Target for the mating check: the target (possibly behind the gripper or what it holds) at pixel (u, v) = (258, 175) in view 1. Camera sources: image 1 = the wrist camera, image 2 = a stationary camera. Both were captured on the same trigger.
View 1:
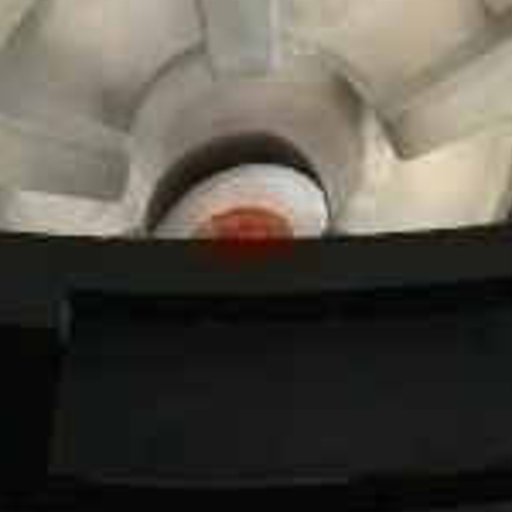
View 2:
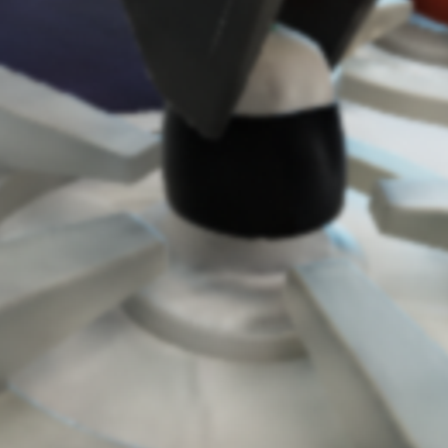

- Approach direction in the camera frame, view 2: [-0.16, 0.77, 0.61]

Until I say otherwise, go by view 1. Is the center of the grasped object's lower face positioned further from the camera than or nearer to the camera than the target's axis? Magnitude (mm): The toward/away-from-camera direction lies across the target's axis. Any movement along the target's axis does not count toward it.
Further, 2.6 mm
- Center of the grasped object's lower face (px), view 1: [230, 215]

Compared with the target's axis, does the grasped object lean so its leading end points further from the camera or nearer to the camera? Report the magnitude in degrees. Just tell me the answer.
Further, 9 deg

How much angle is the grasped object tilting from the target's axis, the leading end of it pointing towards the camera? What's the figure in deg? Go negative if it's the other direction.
-9
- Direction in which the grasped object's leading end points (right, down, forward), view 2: [-0.05, 0.86, 0.50]

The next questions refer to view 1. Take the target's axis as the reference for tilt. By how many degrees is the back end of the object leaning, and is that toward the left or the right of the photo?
4°, toward the right.

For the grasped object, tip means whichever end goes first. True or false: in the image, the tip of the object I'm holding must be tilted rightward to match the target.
True
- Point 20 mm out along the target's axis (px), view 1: [265, 224]

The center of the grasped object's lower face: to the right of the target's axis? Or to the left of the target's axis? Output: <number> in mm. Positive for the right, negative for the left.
-5.7

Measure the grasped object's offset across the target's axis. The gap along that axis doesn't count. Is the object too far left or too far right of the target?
left
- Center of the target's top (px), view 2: [249, 234]
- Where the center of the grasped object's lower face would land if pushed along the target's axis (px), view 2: [245, 252]
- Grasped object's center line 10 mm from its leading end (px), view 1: [235, 232]
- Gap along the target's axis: 10.3 mm
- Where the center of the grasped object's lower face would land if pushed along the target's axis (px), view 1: [228, 190]
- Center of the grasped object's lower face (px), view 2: [250, 203]
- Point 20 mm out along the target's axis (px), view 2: [260, 136]

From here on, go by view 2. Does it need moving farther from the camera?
Yes.

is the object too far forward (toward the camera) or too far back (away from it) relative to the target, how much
too far forward, 6.3 mm
